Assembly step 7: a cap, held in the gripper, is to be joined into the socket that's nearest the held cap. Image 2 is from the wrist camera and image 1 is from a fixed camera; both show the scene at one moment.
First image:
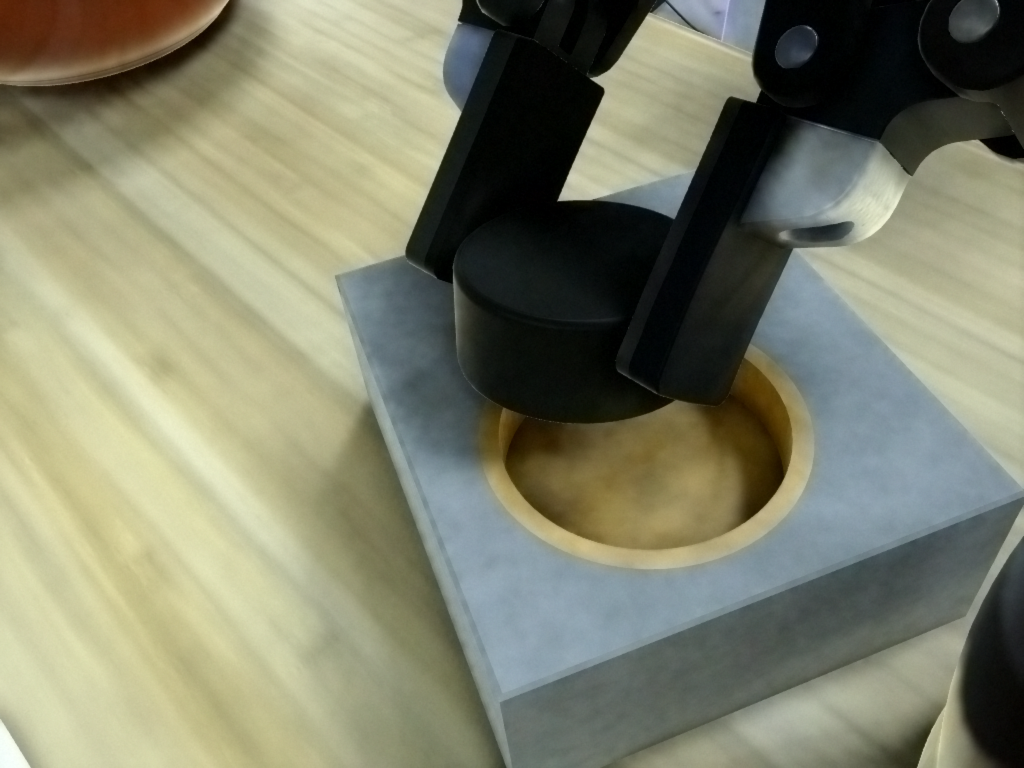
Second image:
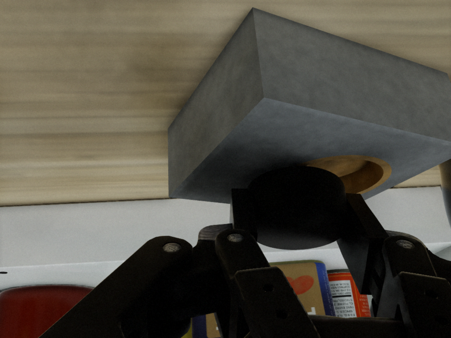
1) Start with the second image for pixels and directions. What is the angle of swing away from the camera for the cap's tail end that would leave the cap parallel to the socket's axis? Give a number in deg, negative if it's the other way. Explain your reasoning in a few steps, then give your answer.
If it were straight, the cap would be seen about 70° from end-on
It's seen about 60° from end-on
Its tail end leans 70 - 60 = 10° toward the camera, so its leading end points away from the camera
Final answer: +10
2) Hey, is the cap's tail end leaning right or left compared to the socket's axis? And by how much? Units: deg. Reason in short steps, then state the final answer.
Leading end at [294, 192]
10 mm back along its center line: [296, 215]
If it were straight, that would be at [297, 216]
The difference has a component of 1.3 px left
At about 2.61 px/mm, that's 1.3 / 2.61 = 0.5 mm
Its tail end leans asin(0.5 / 10) = 3° that way, so its leading end points right
Final answer: left, 3°
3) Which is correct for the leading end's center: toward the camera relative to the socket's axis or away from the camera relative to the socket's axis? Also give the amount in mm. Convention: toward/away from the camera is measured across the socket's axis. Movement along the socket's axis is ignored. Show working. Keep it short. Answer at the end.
The second image: leading end at [294, 192], socket at [327, 182]
The first image: leading end at [580, 347], socket at [643, 426]
Let g be the gap along the axis, d the offset away from the second image's camera, and s the offset to the right in the second image
s ≈ -13.8 mm
In the second image it looks 1.9 mm out along the axis: 0.93 g + 0.36 d + 0.01 s = 1.9
In the first image it looks 12.1 mm out along the axis: 0.65 g - 0.7 d - 0.29 s = 12.1
Solving: g = 4.9 mm, d = -7.0 mm
Final answer: toward, 7.0 mm
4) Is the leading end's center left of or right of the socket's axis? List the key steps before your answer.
Leading end at [294, 192], socket at [327, 182]
Gap along the axis ≈ 5.0 mm
Pushed straight in, it lands at [292, 181]
Its miss has a component of 34.5 px left
Scale that way ≈ 2.49 px/mm
Offset = 34.5 / 2.49 = 13.9 mm
Final answer: left
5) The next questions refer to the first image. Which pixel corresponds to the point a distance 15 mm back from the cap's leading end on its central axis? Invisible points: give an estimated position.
[581, 264]
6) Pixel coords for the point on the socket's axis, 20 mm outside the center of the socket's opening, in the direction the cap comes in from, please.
[645, 331]
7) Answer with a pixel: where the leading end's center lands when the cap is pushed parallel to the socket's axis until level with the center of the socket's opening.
[581, 369]
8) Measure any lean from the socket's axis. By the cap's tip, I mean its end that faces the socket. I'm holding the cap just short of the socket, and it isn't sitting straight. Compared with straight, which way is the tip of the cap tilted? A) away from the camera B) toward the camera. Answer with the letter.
B
